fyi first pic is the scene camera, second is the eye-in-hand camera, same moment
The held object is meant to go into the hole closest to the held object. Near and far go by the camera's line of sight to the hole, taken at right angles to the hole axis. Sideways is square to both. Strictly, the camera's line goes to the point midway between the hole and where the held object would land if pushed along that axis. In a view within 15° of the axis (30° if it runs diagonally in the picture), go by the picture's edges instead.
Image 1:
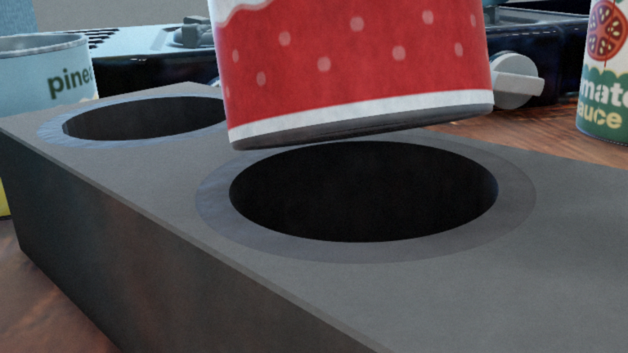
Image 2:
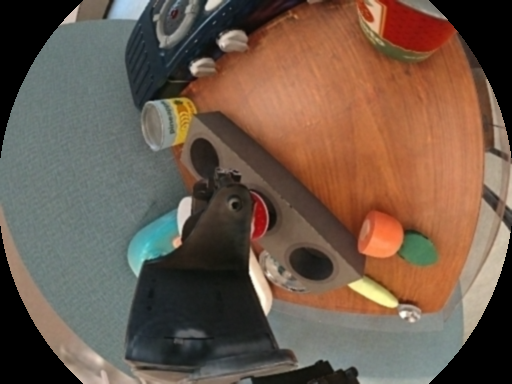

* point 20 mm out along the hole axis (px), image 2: (242, 222)
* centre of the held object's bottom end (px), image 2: (249, 215)

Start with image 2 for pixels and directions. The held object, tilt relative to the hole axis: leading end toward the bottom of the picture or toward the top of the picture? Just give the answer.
down
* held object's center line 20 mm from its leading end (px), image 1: (343, 16)
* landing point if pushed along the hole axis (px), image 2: (254, 210)
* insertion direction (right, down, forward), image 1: [0.05, 0.93, 0.36]
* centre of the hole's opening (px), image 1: (360, 180)

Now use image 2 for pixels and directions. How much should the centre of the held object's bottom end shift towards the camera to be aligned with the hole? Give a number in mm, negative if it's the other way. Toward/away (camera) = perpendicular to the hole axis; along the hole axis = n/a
-0.4
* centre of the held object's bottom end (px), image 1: (360, 133)
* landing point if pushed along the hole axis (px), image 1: (361, 179)
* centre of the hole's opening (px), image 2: (254, 211)

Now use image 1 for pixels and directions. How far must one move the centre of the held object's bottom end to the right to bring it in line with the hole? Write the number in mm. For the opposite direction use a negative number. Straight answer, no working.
-0.1

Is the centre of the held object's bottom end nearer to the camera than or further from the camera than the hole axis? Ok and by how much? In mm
further, 0.5 mm
